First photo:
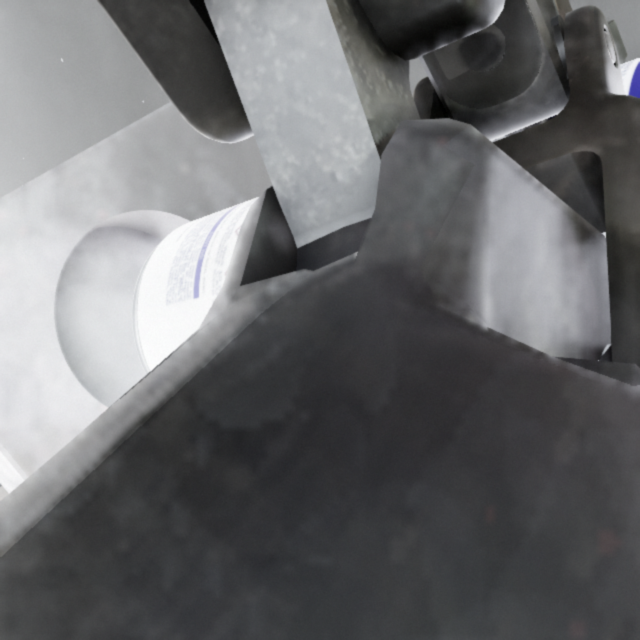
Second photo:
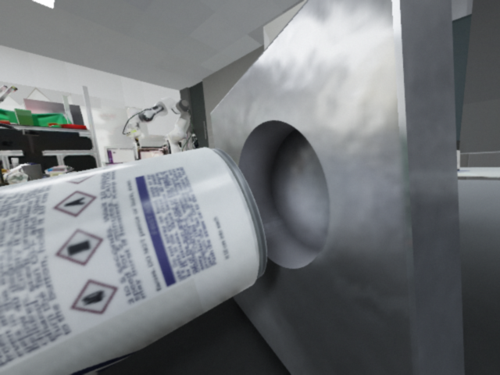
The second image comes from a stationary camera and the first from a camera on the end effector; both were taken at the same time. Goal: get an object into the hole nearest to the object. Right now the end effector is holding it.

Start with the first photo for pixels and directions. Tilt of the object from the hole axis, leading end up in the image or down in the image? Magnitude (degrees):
down, 0.9°
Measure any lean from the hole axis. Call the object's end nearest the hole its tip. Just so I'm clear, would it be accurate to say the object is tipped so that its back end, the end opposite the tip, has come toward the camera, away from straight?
No
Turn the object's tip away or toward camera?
away
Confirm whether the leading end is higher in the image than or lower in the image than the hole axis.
lower
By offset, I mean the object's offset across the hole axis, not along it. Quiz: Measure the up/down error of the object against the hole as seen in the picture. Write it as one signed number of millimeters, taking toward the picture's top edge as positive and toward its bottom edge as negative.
-6.3 mm
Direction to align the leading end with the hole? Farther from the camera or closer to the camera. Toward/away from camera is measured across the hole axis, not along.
closer
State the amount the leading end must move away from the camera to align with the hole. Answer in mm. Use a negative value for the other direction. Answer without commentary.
-9.5
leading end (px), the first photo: (217, 325)
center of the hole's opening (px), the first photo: (160, 314)
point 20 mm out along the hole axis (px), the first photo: (194, 307)
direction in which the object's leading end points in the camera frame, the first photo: [-0.74, 0.14, 0.66]
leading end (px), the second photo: (231, 212)
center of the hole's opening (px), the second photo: (268, 195)
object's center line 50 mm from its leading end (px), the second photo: (96, 261)
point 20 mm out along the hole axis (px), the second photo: (226, 203)
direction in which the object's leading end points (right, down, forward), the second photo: [0.87, -0.28, 0.42]
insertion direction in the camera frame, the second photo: [0.87, -0.13, 0.48]
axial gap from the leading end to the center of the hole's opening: 14.5 mm
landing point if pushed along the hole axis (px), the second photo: (258, 206)
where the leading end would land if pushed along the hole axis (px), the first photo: (192, 329)
